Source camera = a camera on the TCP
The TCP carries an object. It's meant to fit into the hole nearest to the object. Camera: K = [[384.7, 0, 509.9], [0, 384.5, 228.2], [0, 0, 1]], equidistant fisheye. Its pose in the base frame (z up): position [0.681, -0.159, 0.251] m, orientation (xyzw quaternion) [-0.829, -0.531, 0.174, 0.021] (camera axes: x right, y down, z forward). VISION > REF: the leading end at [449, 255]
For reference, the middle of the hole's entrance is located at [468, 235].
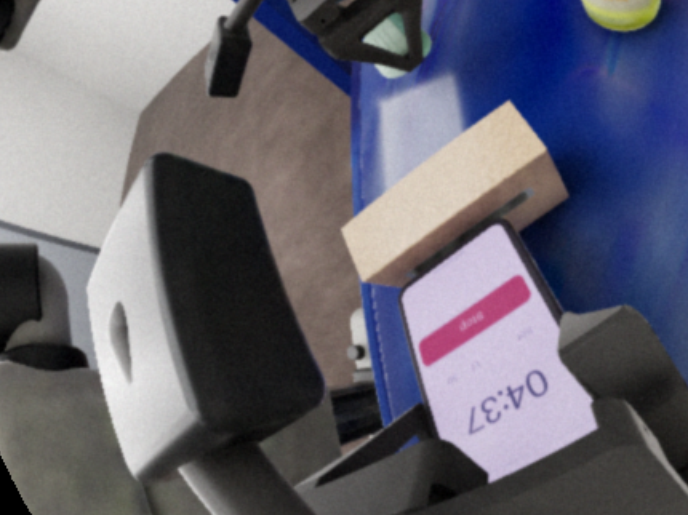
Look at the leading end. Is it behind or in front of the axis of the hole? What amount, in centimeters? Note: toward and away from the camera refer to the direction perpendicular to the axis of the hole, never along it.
Hard to tell from this view: probably between 0.9 cm in front and 0.2 cm behind. I'd look again from closer, or from another side.
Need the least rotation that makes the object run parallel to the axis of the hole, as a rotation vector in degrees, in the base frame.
[-4, 24, -1]
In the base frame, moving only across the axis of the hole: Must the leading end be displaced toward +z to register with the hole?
no
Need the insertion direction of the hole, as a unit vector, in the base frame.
[-0.99, -0.15, 0.00]
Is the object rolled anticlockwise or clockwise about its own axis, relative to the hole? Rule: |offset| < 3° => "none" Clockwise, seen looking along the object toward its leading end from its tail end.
none
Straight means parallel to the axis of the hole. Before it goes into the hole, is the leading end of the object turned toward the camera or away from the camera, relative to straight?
away
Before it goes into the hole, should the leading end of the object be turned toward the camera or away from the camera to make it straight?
toward
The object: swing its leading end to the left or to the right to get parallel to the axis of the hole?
left
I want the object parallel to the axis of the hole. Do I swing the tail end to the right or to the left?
right
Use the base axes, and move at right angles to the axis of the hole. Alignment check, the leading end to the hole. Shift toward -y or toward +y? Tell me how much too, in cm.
+y, 1.3 cm
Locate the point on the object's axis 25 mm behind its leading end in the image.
[462, 288]
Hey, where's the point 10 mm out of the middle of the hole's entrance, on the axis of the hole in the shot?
[476, 249]
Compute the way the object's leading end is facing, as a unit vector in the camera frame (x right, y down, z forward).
[-0.36, -0.63, 0.69]
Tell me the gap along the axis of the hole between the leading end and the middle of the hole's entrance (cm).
0.7 cm
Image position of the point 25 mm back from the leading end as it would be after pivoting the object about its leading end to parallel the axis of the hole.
[470, 293]
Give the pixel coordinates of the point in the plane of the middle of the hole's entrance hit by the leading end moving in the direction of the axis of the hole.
[444, 245]
